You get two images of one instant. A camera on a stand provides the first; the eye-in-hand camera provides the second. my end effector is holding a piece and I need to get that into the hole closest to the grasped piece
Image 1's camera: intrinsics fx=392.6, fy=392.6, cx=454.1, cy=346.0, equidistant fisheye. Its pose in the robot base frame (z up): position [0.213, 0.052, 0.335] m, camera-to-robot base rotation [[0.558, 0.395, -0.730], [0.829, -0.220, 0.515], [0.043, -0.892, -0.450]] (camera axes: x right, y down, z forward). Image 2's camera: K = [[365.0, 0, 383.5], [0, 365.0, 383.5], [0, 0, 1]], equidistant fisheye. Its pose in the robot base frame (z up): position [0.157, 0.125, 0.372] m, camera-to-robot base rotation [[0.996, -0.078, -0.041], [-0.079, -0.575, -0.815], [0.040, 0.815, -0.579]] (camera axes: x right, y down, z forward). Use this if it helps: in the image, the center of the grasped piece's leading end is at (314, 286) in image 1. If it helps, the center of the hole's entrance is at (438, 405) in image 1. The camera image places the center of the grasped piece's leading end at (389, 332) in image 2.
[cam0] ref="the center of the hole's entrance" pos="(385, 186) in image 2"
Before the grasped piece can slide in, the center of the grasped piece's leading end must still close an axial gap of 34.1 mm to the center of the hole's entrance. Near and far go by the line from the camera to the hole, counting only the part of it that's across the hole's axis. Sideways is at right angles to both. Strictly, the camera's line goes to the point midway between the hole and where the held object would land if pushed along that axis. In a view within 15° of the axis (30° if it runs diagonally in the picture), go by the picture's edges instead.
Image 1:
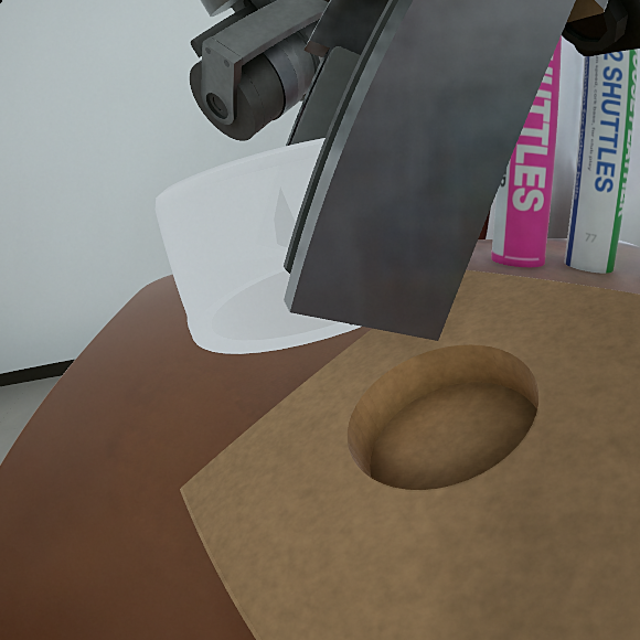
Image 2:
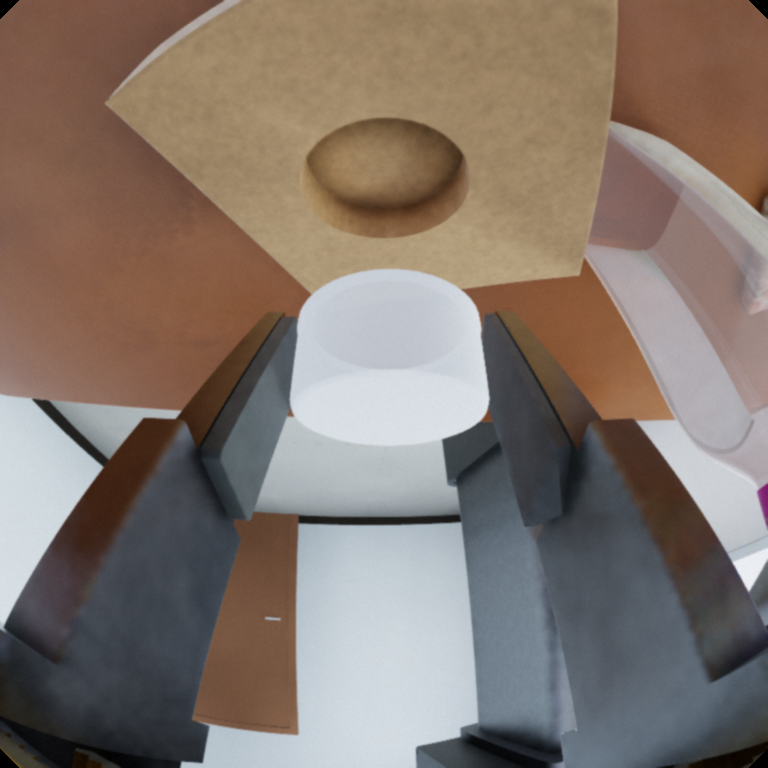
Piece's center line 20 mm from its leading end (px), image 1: (286, 158)
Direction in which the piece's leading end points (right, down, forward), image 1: [0.11, 0.87, 0.48]
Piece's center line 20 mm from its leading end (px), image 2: (389, 417)
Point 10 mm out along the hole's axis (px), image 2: (385, 216)
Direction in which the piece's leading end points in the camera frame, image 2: [0.00, -0.89, 0.45]
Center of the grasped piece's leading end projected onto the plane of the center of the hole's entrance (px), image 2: (386, 217)
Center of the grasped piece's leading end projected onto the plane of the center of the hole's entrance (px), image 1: (391, 436)
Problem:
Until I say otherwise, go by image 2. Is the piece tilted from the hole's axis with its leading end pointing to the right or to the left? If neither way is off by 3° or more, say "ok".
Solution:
ok
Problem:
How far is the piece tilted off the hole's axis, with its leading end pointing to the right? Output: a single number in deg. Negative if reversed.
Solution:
0
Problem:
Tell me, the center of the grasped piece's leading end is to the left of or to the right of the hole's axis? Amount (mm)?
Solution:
Right, 0.3 mm
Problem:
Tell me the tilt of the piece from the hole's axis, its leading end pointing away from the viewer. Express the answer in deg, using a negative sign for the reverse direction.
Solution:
11
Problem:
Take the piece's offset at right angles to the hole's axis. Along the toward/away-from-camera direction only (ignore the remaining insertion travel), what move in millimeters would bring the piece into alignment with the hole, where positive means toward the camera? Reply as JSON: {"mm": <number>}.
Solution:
{"mm": 11.5}
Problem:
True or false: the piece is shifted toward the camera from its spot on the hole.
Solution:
False
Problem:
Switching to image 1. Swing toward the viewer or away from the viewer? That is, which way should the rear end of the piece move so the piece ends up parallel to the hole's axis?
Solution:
Toward
